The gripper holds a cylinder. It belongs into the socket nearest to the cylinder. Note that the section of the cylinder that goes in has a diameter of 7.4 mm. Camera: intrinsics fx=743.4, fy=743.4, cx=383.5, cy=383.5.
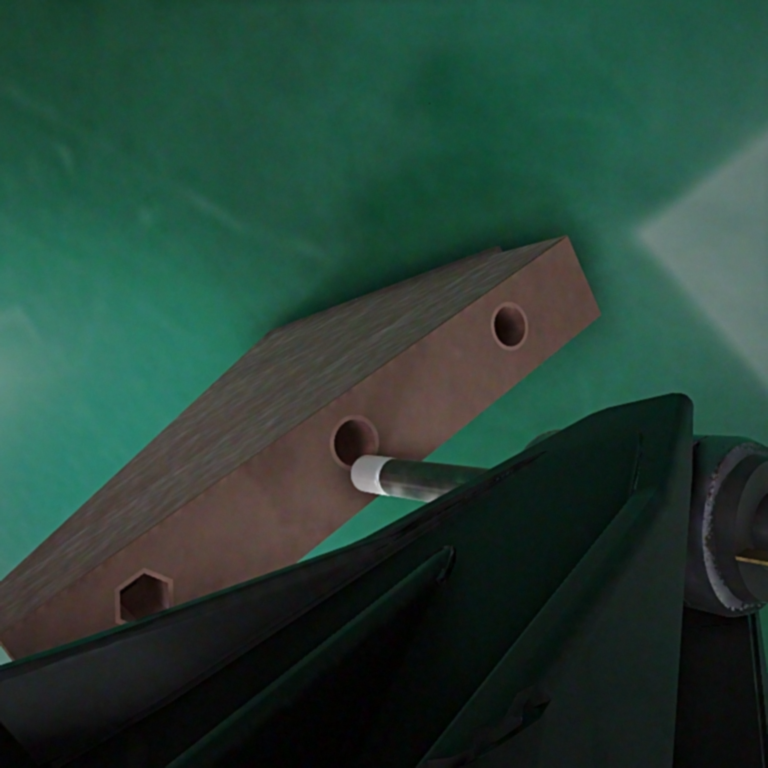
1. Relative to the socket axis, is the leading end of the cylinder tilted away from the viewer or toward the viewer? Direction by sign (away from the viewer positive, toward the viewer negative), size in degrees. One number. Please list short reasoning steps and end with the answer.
Leading end at (364, 472)
50 mm back along its center line: (550, 499)
If it were straight, that would be at (536, 498)
The difference has a component of 15.1 px away from the viewer
At about 4.96 px/mm, that's 15.1 / 4.96 = 3.0 mm
Its rear end leans asin(3.0 / 50) = 3° that way, so its leading end points toward the viewer
So: -3

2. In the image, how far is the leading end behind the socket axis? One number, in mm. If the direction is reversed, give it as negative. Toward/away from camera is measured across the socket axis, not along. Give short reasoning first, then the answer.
Leading end at (364, 472), socket at (354, 442)
Gap along the axis ≈ 2.6 mm
Pushed straight in, it lands at (357, 471)
Its miss has a component of 6.5 px away from the viewer
Scale that way ≈ 4.19 px/mm
Offset = 6.5 / 4.19 = 1.6 mm
So: 1.6

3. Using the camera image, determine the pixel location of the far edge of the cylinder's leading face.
(379, 474)

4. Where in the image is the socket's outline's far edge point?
(374, 445)

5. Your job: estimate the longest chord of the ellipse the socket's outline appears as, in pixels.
47 px

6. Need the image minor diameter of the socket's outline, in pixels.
41 px

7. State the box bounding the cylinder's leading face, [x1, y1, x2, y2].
[349, 454, 379, 491]

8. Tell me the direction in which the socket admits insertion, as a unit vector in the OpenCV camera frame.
[-0.53, 0.03, 0.85]

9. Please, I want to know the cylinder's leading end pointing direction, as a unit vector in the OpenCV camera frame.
[-0.58, 0.02, 0.82]

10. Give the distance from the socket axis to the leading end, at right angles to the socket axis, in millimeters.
6.1 mm
